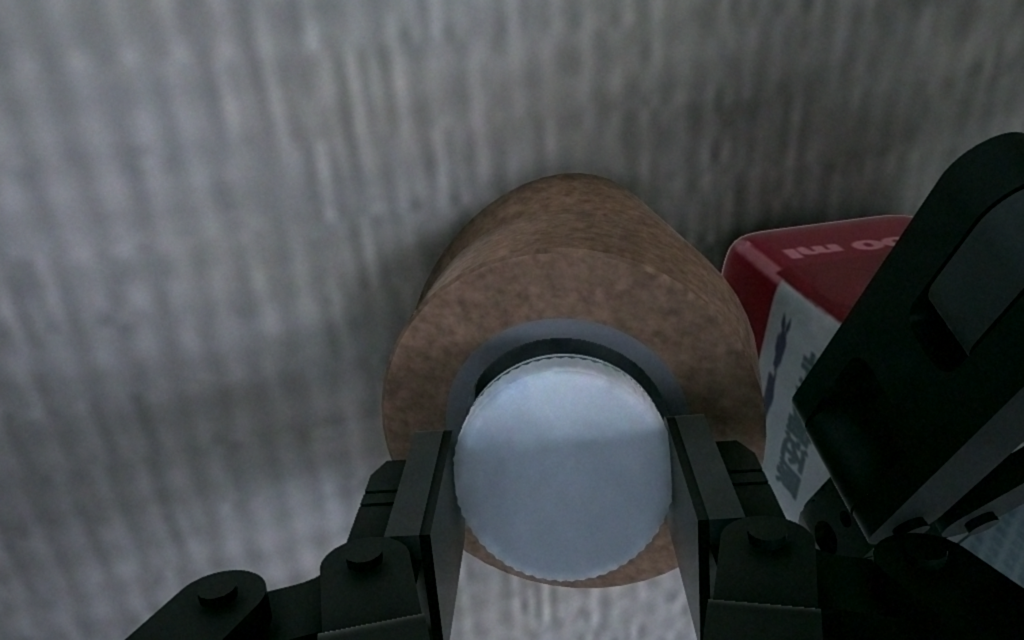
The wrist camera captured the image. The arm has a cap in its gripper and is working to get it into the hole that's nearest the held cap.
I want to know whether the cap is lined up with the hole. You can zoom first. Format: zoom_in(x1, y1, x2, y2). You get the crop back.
zoom_in(360, 180, 780, 600)
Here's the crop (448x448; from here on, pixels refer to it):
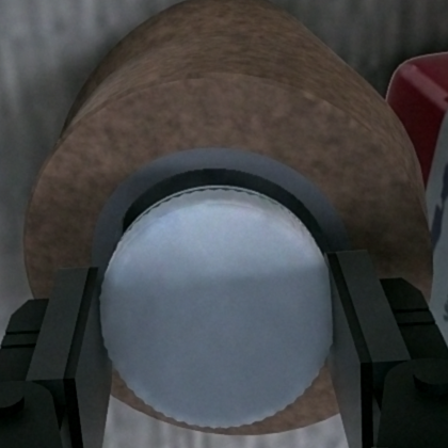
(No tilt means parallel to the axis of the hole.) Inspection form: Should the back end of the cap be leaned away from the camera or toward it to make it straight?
The back end should be leaned 18° away from the camera.
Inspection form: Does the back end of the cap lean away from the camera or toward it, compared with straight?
The back end leans 18° toward the camera.
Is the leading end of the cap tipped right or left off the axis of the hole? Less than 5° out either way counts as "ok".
ok
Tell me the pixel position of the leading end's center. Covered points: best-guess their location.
[217, 295]
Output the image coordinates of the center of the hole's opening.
[220, 269]
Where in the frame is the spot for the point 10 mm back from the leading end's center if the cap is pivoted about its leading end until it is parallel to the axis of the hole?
[209, 326]
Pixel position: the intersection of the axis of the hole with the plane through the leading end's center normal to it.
[214, 295]
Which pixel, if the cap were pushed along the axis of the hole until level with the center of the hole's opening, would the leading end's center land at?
[223, 269]
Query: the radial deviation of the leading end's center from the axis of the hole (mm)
0.5 mm
